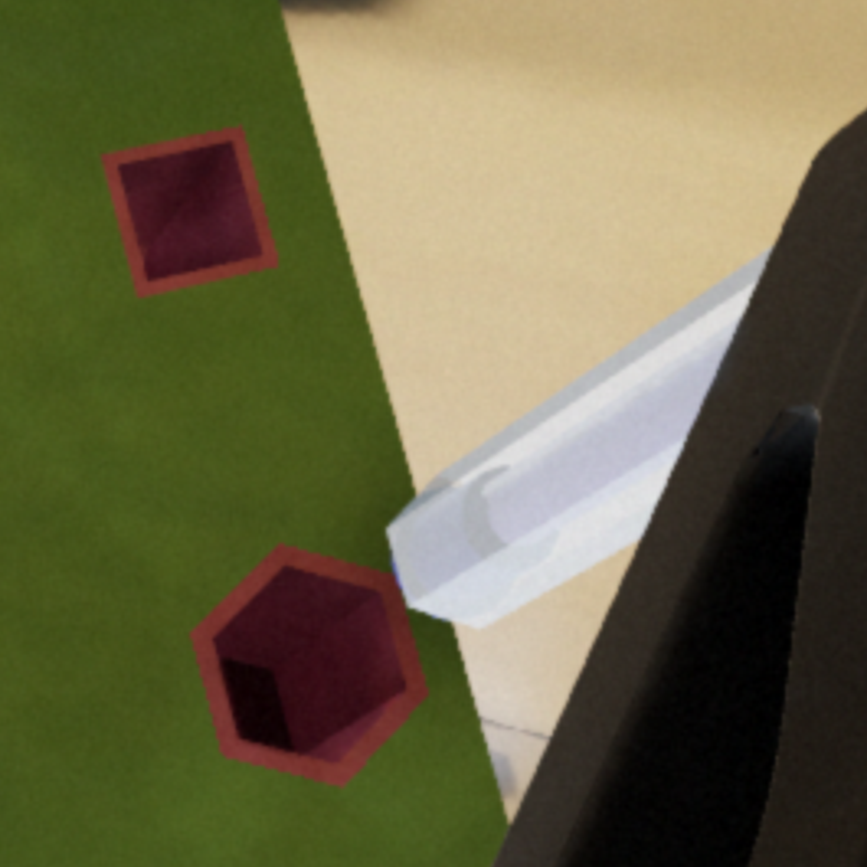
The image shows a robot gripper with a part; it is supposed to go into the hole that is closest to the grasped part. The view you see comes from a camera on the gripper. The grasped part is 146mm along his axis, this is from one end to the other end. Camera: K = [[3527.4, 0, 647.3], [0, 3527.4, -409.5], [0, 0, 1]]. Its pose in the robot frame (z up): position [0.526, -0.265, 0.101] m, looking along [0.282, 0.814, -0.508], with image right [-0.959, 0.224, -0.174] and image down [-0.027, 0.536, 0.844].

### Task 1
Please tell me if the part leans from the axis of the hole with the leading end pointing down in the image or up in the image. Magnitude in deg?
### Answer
Down, 1.4°

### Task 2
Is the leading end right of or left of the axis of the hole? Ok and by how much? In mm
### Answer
Right, 1.9 mm

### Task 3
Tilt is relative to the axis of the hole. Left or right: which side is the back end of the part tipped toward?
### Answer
Right

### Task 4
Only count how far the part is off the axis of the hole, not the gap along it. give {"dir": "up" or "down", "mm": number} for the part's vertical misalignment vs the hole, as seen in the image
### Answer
{"dir": "up", "mm": 1.3}

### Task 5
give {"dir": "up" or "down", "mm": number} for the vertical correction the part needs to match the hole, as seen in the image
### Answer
{"dir": "down", "mm": 1.3}

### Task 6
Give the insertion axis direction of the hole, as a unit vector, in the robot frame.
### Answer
[0.54, 0.84, 0.00]

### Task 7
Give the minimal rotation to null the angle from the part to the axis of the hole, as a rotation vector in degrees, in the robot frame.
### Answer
[-2, 1, 4]

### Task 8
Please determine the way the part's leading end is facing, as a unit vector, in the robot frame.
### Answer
[0.60, 0.80, 0.04]

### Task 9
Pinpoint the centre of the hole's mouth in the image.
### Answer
(310, 663)

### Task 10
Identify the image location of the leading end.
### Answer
(449, 565)

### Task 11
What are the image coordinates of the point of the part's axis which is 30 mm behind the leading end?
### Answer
(683, 419)

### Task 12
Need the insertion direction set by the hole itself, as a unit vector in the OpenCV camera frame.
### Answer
[-0.33, 0.44, 0.84]

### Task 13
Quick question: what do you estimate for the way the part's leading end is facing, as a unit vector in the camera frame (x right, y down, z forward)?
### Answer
[-0.40, 0.44, 0.80]

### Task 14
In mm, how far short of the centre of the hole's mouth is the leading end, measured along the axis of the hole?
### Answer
21.5 mm

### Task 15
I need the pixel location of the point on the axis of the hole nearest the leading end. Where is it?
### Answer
(414, 589)

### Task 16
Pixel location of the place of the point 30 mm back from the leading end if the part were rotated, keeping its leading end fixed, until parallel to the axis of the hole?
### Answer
(638, 431)

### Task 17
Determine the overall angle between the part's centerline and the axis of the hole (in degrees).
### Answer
4.5°
